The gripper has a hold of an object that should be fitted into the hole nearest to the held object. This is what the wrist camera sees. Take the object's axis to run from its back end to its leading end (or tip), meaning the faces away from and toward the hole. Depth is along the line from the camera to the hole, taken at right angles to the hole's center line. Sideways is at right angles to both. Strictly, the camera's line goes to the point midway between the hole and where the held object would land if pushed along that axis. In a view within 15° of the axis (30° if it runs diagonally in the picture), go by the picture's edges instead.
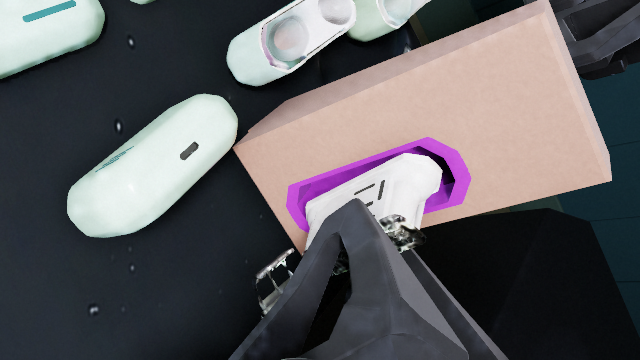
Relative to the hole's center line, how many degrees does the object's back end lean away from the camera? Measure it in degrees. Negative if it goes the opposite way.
12
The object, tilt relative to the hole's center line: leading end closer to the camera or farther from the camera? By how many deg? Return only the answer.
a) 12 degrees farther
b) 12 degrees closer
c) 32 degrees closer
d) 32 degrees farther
b
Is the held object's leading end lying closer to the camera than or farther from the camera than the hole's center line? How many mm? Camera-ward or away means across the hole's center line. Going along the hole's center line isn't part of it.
3.2 mm closer
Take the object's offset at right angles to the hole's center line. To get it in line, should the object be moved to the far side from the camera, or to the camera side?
To the far side from the camera, 3.2 mm.
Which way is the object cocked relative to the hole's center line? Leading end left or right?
left
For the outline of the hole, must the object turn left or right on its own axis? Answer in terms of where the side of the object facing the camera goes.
right
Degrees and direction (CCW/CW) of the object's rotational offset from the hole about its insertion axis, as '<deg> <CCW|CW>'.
10 CCW
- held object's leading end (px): (369, 193)
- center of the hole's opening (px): (369, 194)
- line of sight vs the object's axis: 50 degrees
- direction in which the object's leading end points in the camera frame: [0.23, -0.73, 0.65]
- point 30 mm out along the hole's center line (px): (340, 245)
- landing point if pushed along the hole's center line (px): (372, 187)
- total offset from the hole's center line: 3.2 mm
